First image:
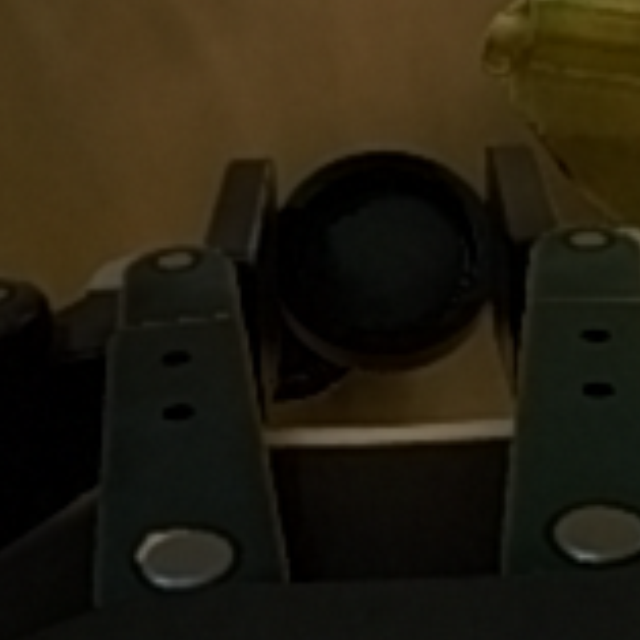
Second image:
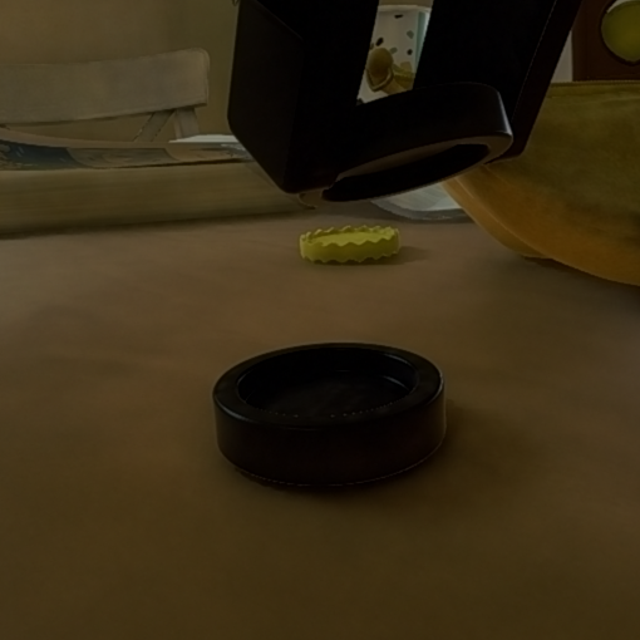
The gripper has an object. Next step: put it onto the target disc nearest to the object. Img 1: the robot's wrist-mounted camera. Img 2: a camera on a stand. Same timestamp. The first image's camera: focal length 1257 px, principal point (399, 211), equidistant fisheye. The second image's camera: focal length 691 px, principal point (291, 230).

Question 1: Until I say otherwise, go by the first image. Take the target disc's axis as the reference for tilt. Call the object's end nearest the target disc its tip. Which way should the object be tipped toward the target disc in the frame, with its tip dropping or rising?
rising
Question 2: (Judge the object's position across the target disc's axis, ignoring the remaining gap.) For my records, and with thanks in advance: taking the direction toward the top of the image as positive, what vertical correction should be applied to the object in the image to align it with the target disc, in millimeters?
-2.6 mm
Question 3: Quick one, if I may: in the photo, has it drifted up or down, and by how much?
Up, 2.6 mm
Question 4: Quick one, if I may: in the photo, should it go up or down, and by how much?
Down, 2.6 mm
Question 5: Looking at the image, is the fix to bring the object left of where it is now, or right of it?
The fix is to bring it left.
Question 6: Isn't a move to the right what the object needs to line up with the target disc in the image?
No
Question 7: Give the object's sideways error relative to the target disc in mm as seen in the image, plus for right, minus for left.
+16.4 mm
